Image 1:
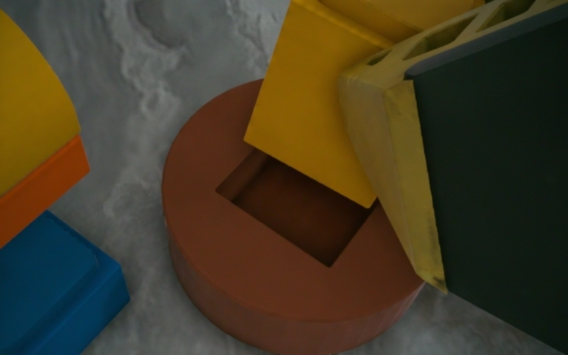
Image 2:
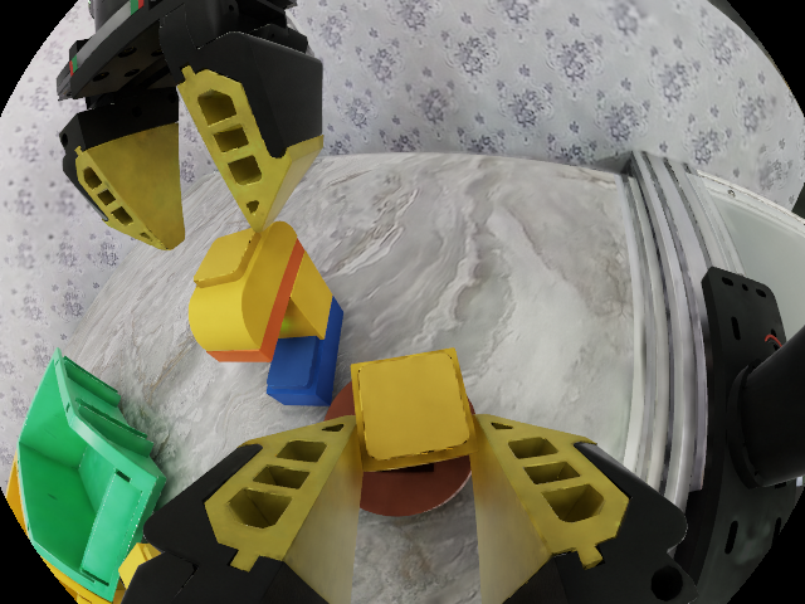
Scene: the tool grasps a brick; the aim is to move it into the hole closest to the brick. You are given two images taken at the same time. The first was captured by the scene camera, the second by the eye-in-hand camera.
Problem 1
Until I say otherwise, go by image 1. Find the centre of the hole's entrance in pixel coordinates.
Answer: [309, 181]
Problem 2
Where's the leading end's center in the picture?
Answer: [330, 132]
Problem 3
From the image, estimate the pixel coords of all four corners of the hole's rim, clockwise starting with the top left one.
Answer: [293, 108], [401, 173], [329, 268], [213, 190]
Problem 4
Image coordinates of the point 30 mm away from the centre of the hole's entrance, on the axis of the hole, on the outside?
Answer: [328, 99]
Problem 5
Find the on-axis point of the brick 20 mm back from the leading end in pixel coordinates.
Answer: [361, 70]
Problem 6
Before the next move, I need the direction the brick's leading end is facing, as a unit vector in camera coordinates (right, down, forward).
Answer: [-0.27, 0.61, 0.75]
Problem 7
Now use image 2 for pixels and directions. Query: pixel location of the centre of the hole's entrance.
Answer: [395, 435]
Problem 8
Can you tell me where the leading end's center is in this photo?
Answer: [412, 426]
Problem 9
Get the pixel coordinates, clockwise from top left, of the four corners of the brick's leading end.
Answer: [368, 395], [444, 382], [460, 457], [378, 471]
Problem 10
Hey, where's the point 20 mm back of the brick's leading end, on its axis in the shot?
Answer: [412, 418]
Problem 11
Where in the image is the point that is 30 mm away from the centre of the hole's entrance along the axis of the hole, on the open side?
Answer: [374, 416]
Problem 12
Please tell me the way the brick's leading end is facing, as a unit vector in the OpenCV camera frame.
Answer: [0.04, 0.52, 0.85]
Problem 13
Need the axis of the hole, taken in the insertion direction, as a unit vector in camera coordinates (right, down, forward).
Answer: [0.21, 0.59, 0.78]
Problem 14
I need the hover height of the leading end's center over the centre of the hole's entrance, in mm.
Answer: 8.7
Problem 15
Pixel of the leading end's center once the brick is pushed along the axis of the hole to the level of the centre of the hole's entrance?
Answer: [416, 431]
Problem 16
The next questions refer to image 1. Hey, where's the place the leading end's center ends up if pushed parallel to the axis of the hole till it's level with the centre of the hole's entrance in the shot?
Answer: [325, 154]
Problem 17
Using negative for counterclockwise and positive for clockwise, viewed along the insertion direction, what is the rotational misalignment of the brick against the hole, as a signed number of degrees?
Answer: -10°
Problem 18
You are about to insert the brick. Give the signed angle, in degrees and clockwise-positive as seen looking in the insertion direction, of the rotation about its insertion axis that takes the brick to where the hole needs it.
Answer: +10°
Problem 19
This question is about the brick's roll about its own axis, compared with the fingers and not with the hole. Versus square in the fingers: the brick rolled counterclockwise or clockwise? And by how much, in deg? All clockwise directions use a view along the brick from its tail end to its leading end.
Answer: 10 degrees counterclockwise
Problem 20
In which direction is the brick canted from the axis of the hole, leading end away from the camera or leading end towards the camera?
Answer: towards
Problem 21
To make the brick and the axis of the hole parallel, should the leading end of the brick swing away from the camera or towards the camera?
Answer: away
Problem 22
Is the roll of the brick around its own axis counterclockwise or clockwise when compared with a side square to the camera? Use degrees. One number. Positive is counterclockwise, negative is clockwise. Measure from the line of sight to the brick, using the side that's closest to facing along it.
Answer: -4
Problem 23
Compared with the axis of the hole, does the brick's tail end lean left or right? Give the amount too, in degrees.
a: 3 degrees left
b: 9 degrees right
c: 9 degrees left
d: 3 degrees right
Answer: b
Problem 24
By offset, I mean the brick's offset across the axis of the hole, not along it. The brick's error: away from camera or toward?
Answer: Away from the camera.
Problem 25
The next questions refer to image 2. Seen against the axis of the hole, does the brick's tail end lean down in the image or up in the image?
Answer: down
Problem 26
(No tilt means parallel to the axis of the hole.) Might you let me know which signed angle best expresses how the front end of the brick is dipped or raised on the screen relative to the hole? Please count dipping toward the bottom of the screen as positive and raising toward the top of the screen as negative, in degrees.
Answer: -6°
